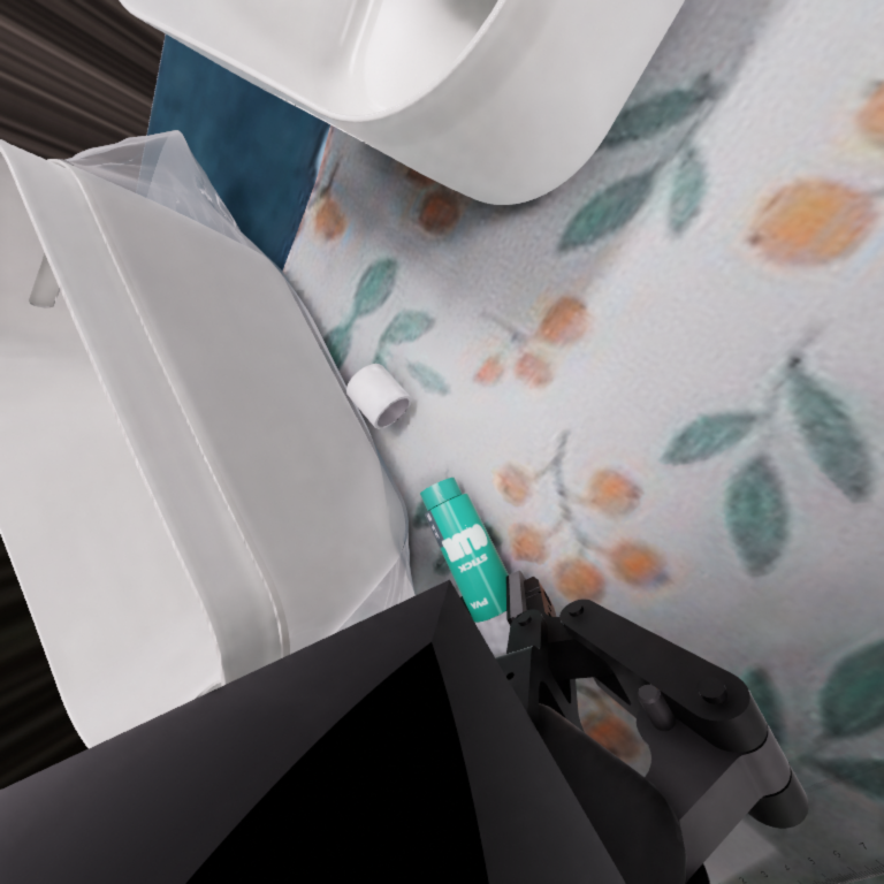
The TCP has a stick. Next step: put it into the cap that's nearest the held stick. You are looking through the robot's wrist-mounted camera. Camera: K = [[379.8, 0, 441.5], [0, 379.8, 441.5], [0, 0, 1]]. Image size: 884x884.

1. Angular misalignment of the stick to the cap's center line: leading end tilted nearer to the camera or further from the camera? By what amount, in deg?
0 degrees
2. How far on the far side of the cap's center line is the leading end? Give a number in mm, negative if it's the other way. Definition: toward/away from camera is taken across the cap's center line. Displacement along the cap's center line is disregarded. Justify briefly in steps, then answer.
Leading end at (437, 485), cap at (393, 412)
Gap along the axis ≈ 42.5 mm
Pushed straight in, it lands at (385, 425)
Its miss has a component of 4.6 px further from the camera
Scale that way ≈ 0.69 px/mm
Offset = 4.6 / 0.69 = 6.7 mm
=> 6.7
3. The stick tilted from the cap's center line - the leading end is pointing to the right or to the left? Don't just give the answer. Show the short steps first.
Leading end at (437, 485)
50 mm back along its center line: (482, 579)
If it were straight, that would be at (504, 564)
The difference has a component of 26.8 px to the left
At about 2.11 px/mm, that's 26.8 / 2.11 = 12.7 mm
Its tail end leans asin(12.7 / 50) = 15° that way, so its leading end points to the right
=> right
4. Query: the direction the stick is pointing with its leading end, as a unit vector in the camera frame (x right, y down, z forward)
[-0.43, -0.87, 0.24]
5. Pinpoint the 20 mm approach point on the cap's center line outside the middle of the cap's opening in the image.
(417, 440)
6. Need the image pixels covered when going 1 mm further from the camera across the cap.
0.7
